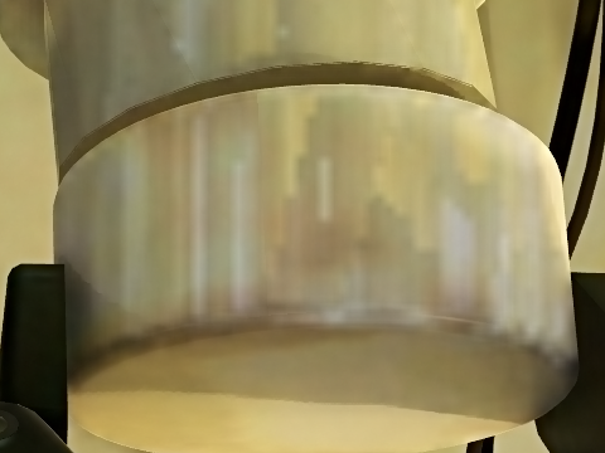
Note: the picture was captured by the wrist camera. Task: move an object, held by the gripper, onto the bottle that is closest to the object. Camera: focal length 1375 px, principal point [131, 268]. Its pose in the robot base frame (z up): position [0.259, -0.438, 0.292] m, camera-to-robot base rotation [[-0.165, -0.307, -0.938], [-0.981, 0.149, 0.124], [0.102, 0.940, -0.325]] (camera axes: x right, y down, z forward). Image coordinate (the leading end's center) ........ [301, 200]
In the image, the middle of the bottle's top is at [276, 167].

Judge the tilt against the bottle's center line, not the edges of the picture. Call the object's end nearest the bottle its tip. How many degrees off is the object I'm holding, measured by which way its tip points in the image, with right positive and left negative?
5°
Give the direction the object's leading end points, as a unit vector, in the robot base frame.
[-0.06, -0.09, -0.99]
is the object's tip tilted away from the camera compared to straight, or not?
yes
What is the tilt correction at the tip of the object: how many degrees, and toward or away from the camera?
3° toward the camera
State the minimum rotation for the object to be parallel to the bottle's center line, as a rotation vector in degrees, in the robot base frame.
[5, -3, 0]
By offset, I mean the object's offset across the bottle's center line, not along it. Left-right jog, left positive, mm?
2 mm
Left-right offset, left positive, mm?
-2 mm
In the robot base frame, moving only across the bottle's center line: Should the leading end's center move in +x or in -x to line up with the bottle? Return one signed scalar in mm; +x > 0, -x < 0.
0
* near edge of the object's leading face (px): [286, 79]
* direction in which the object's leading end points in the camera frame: [0.00, -0.93, 0.37]
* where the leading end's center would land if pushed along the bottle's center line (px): [295, 163]
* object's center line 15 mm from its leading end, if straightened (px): [319, 314]
